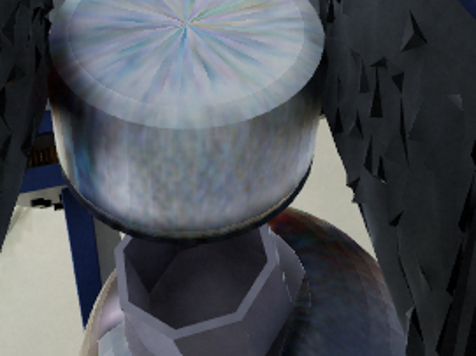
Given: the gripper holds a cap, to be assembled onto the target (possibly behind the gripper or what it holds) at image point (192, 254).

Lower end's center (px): (186,137)
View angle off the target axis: 33°
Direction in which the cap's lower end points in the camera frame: [0.00, 0.78, 0.62]
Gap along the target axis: 31 mm
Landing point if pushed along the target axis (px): (234,260)
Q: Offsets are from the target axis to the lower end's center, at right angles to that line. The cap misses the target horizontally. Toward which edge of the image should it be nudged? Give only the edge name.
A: left
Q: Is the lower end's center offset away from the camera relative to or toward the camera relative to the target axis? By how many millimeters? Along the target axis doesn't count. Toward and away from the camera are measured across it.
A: 4 mm toward
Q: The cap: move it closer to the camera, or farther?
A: Farther
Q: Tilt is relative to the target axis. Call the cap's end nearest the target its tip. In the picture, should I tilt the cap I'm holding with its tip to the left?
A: No
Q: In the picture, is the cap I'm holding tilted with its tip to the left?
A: Yes
